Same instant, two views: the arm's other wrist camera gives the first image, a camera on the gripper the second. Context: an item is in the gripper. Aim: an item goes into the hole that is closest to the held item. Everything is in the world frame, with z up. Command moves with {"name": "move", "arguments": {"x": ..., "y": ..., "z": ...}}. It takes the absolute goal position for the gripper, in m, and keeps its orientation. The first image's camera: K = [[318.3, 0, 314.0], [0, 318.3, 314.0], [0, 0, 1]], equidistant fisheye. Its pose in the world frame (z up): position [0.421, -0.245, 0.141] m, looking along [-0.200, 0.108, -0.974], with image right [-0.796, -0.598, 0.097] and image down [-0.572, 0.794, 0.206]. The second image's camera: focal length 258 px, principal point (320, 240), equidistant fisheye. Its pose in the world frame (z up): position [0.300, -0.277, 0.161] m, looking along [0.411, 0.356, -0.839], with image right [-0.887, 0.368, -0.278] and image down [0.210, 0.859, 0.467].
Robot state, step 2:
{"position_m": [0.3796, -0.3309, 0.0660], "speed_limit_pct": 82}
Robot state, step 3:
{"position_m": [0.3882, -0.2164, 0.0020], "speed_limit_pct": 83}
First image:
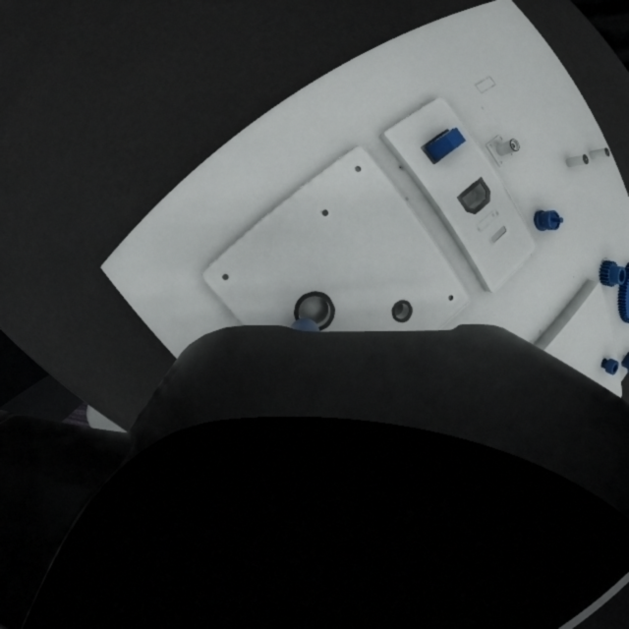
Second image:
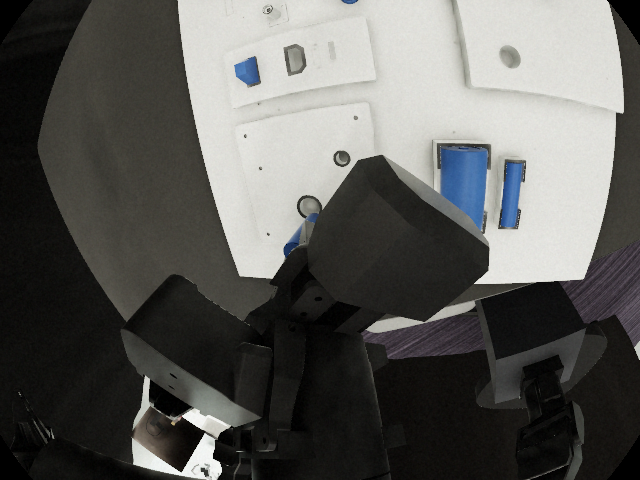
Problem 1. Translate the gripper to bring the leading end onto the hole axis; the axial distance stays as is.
{"name": "move", "arguments": {"x": 0.3898, "y": -0.2282, "z": 0.0020}}
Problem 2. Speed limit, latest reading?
83%
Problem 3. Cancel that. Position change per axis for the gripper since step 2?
[0.0086, 0.1145, -0.0640]
